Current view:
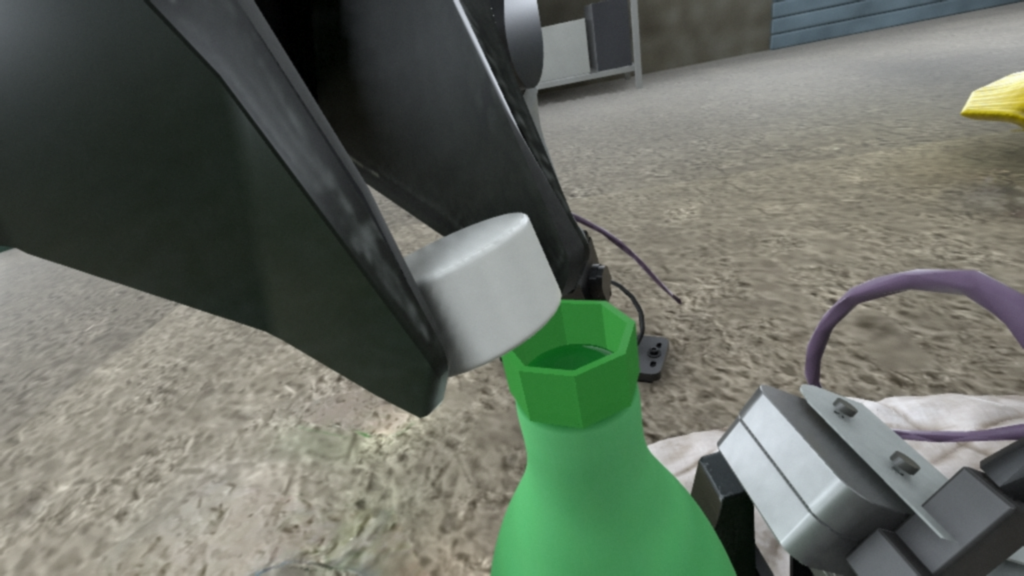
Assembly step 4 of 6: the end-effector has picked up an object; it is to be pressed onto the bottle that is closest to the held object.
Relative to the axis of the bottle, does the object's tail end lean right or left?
left
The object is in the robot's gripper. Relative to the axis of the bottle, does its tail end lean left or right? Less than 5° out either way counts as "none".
left
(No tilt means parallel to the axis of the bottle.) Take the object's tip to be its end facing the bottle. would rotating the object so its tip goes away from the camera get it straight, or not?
yes
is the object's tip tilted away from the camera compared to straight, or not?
no
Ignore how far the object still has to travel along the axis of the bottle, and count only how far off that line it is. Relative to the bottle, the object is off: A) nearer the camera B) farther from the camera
A
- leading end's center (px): (480, 329)
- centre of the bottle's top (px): (566, 332)
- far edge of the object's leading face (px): (484, 300)
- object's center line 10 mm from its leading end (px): (455, 278)
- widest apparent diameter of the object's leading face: 179 px
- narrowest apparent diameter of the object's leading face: 60 px
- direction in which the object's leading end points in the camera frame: [0.40, 0.87, 0.28]
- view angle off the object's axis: 70.8°
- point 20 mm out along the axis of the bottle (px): (549, 229)
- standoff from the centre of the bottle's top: 5.9 mm
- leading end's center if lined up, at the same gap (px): (561, 305)
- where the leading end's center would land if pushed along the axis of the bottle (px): (488, 357)
